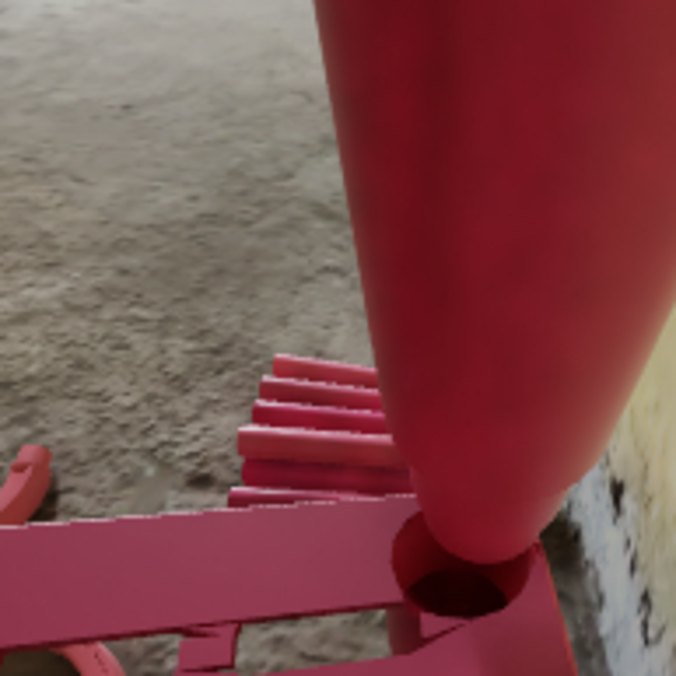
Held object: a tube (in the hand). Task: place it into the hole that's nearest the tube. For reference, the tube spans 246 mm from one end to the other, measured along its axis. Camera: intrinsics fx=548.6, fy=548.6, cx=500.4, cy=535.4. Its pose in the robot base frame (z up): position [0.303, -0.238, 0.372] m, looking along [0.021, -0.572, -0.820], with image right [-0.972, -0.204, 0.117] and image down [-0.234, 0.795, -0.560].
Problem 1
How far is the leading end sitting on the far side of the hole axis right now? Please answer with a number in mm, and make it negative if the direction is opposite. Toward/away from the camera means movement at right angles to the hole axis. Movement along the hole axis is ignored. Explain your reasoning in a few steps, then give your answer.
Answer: Leading end at [485, 506], hole at [462, 556]
Gap along the axis ≈ 7.2 mm
Pushed straight in, it lands at [481, 533]
Its miss has a component of 24.3 px away from the camera
Scale that way ≈ 5.37 px/mm
Offset = 24.3 / 5.37 = 4.5 mm
Answer: 4.5
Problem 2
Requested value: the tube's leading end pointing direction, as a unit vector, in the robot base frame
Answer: [0.01, -0.17, -0.98]
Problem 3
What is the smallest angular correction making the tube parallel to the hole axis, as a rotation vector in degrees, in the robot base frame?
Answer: [10, 1, 0]
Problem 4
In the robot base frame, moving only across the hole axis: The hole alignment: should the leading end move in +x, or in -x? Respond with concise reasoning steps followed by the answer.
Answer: Move right ≈ -2.4 mm, along [-0.99, -0.13, 0.00]
Move away from the camera ≈ -4.5 mm, along [0.13, -0.99, 0.00]
x: -2.4 × -0.99 + -4.5 × 0.13 = 1.8 mm
Answer: +x
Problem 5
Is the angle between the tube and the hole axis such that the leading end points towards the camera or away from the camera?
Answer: Away
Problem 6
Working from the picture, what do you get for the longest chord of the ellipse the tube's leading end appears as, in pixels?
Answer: 122 px
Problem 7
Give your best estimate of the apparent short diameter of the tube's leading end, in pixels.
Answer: 108 px
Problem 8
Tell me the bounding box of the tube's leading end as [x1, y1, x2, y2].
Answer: [423, 454, 545, 563]
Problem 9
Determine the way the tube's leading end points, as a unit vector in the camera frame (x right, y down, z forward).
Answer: [-0.09, 0.41, 0.91]
